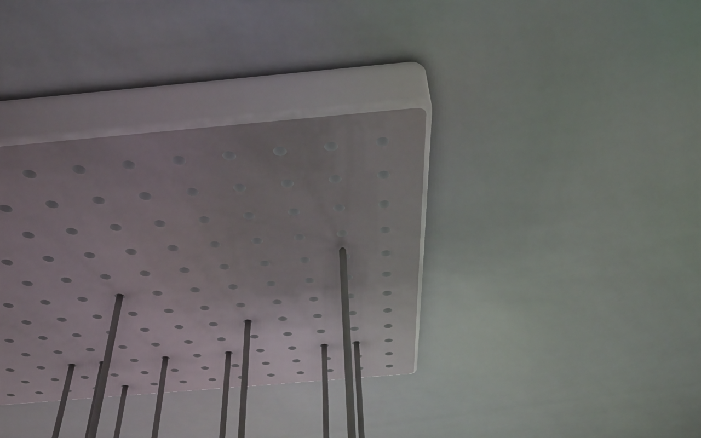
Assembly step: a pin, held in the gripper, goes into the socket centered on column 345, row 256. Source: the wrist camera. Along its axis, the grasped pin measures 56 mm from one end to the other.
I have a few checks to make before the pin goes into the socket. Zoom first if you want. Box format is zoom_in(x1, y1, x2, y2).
zoom_in(210, 210, 420, 420)
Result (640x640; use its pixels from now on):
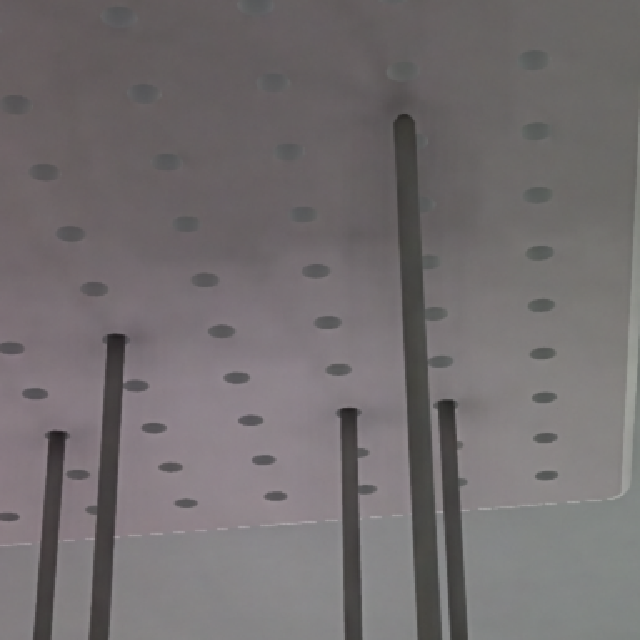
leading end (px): (403, 115)
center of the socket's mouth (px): (411, 141)
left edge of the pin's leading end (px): (392, 116)
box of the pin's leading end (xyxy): [393, 111, 414, 120]
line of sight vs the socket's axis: 57°
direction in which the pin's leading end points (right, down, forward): [-0.05, -0.89, 0.45]
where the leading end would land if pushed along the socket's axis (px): (403, 106)
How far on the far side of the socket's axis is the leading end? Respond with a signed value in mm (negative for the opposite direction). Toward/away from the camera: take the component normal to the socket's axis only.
-5.0
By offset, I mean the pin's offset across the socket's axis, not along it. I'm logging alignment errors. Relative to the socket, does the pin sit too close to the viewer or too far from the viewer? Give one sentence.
It sits too close to the viewer.
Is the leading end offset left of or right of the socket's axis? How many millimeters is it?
0.5 mm left
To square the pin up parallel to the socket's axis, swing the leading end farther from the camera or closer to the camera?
farther
